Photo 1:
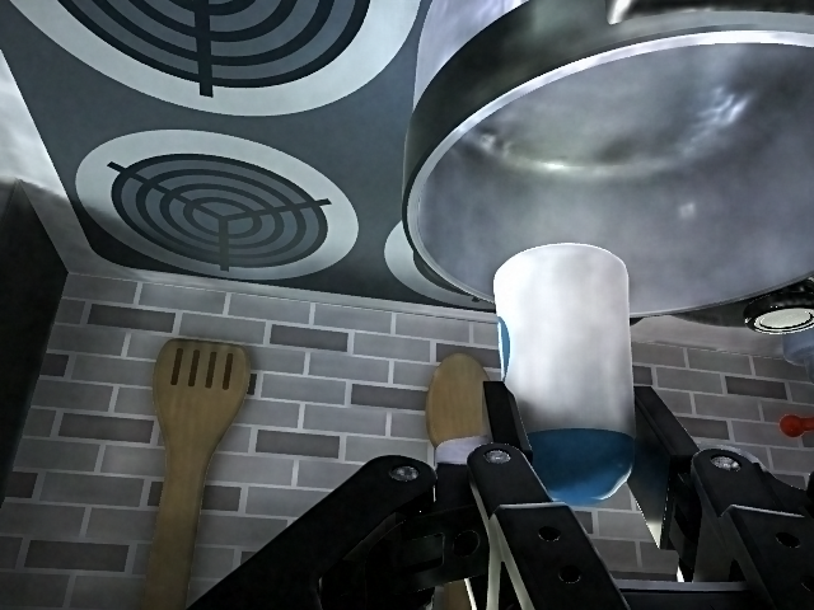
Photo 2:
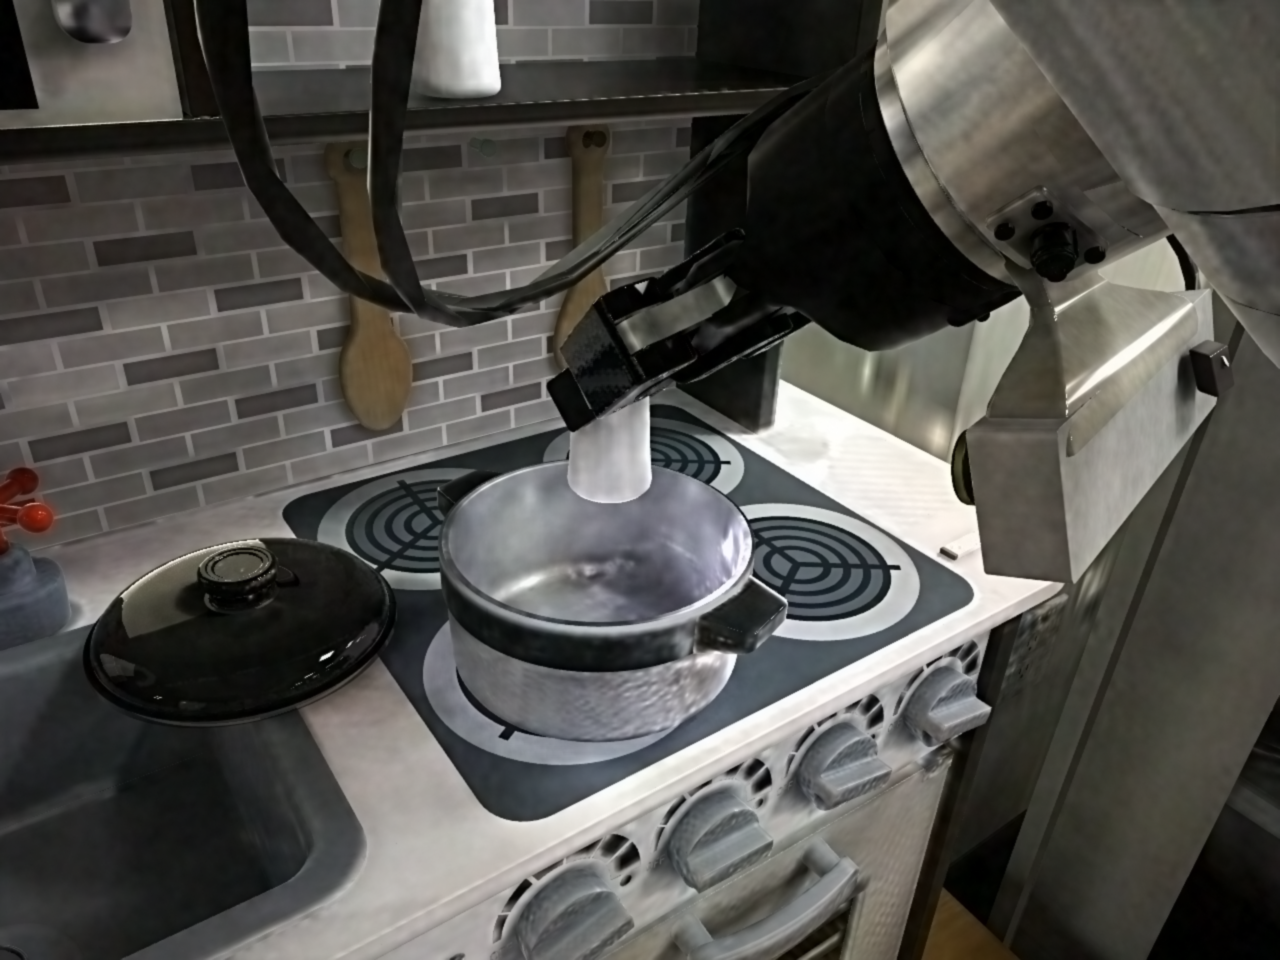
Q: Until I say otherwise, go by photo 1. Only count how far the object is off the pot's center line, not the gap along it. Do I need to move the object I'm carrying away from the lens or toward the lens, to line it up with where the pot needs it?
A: I need to move it toward the lens.
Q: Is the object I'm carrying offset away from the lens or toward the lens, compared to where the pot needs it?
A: It's offset away from the lens.
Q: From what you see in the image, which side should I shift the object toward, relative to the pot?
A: The right
